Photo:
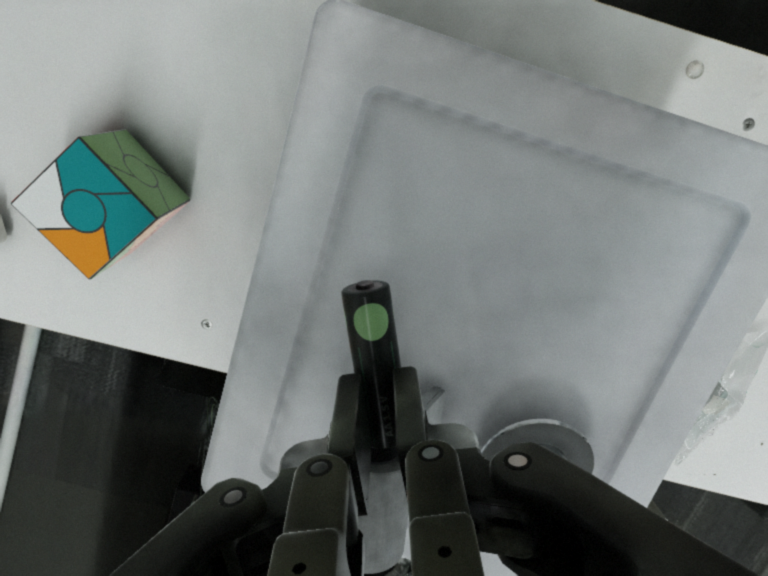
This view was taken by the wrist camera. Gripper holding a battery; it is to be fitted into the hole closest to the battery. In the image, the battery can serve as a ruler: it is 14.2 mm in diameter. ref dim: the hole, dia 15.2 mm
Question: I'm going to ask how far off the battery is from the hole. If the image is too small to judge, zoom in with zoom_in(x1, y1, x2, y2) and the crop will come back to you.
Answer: zoom_in(280, 220, 560, 500)
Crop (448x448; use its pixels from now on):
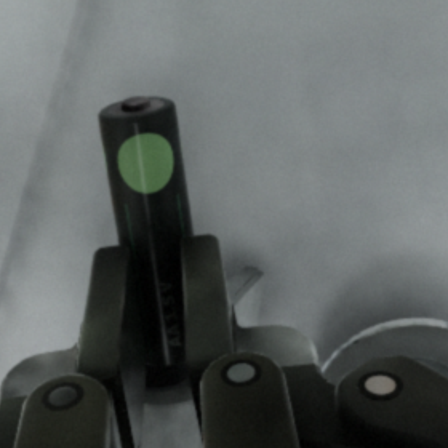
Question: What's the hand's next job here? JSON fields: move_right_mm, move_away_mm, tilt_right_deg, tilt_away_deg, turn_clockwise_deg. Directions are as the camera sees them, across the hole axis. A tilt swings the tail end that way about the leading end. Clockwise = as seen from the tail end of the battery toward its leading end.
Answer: {"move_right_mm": -3.6, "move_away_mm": -0.5, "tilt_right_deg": 13, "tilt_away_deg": -3, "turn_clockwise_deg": 0}
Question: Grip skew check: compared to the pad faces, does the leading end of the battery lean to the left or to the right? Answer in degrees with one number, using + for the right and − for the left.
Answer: 0
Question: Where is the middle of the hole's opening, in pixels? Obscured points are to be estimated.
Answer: (153, 363)
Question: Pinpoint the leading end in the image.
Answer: (173, 349)
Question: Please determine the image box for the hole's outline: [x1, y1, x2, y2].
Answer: [114, 340, 192, 387]
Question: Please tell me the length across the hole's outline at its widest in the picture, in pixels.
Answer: 78 px
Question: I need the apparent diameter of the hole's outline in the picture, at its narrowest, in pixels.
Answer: 46 px
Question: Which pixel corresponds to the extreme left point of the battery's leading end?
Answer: (137, 352)
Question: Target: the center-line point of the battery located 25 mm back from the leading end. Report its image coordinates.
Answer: (155, 231)
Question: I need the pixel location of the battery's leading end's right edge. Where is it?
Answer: (209, 345)
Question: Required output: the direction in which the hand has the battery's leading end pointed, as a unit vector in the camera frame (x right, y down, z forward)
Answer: [0.14, 0.95, 0.27]
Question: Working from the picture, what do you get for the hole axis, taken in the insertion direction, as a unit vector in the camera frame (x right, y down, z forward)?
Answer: [-0.09, 0.94, 0.33]
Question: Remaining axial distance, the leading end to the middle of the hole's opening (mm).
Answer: 3.3 mm
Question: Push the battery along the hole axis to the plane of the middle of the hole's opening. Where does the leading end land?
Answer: (171, 363)
